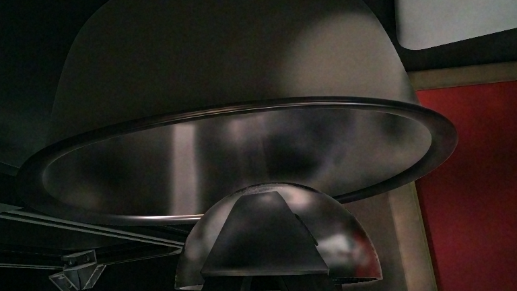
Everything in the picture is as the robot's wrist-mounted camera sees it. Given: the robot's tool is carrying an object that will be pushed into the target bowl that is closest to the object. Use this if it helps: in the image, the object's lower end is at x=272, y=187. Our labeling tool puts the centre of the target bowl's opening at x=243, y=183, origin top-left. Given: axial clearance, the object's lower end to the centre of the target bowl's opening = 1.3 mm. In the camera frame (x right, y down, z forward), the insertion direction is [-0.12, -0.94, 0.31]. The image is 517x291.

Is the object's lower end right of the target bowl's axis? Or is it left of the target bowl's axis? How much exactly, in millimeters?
Right, 9.0 mm

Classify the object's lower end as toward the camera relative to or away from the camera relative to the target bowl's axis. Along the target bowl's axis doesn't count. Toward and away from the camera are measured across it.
Away

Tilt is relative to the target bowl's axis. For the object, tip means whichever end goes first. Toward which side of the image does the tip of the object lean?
Right

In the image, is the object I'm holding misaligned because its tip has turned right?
Yes

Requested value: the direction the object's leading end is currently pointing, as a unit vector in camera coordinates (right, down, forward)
[-0.04, -0.95, 0.32]

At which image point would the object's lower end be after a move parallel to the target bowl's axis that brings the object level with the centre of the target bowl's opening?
x=272, y=184
